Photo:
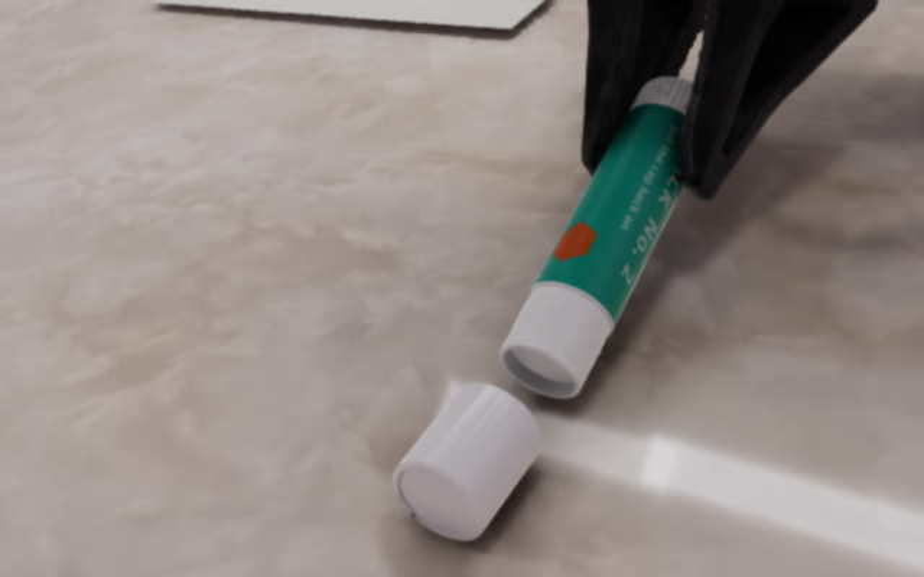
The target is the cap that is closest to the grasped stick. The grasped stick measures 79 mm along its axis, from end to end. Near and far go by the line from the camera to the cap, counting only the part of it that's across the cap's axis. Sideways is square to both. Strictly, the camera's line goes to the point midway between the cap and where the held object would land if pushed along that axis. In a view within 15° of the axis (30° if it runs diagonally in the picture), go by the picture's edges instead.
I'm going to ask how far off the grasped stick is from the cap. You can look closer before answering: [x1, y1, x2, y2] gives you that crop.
[410, 110, 840, 540]
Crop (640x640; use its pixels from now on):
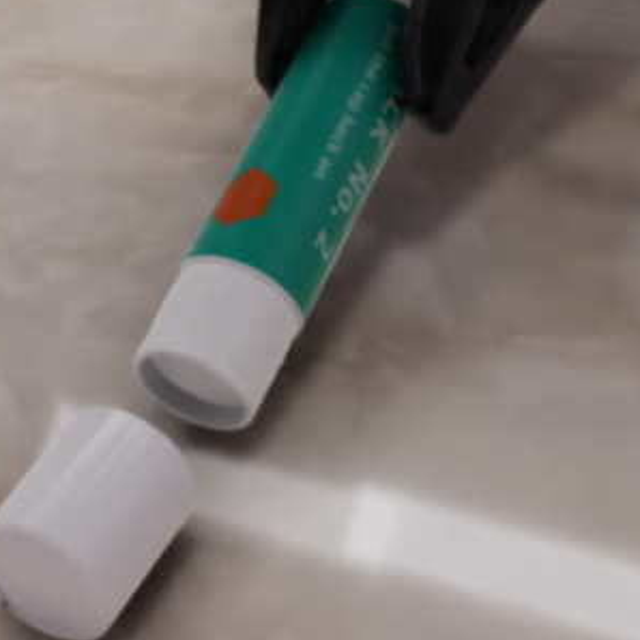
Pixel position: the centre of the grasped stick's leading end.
(191, 392)
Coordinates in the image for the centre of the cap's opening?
(129, 466)
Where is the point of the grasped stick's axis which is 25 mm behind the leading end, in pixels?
(264, 251)
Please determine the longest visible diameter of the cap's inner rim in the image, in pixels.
144
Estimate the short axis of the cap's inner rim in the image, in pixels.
83
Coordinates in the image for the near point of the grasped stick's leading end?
(211, 369)
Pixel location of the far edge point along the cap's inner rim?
(105, 498)
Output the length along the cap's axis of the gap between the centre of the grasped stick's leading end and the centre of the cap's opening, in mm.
15.7
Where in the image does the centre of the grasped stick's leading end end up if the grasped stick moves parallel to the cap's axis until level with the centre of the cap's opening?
(134, 468)
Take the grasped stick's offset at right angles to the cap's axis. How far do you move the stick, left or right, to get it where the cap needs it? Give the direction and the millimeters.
0.6 mm left
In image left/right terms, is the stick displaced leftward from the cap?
No
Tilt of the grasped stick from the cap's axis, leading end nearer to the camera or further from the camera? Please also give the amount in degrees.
13.1° further
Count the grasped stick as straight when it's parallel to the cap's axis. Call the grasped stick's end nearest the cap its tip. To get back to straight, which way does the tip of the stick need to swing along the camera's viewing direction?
Toward the camera
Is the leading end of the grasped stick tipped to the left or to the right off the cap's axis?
Right
